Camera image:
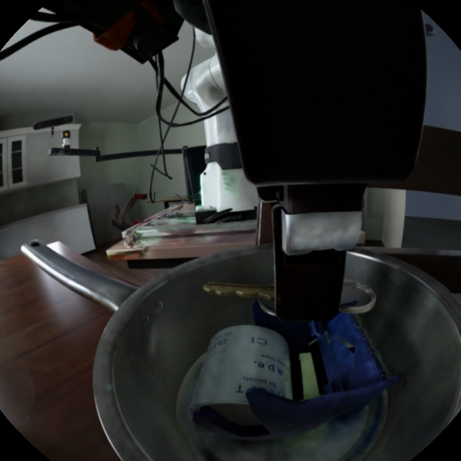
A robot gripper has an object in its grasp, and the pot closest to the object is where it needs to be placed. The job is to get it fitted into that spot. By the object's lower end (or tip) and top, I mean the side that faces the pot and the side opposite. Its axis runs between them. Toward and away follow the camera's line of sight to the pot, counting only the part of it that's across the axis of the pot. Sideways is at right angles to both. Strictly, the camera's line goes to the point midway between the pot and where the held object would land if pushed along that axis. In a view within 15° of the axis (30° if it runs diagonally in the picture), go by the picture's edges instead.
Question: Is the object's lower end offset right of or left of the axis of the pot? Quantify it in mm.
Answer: Right, 9 mm
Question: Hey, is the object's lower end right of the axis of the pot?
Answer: Yes
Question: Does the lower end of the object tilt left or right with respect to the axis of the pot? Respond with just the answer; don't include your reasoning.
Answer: Left
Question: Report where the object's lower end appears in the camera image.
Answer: [319, 300]
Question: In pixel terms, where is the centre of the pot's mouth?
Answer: [296, 302]
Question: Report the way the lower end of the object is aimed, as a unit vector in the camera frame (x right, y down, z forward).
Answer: [0.04, 0.97, 0.24]
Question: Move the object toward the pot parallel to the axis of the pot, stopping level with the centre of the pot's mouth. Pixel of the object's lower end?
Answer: [319, 303]
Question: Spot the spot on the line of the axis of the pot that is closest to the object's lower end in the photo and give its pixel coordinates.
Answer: [296, 299]
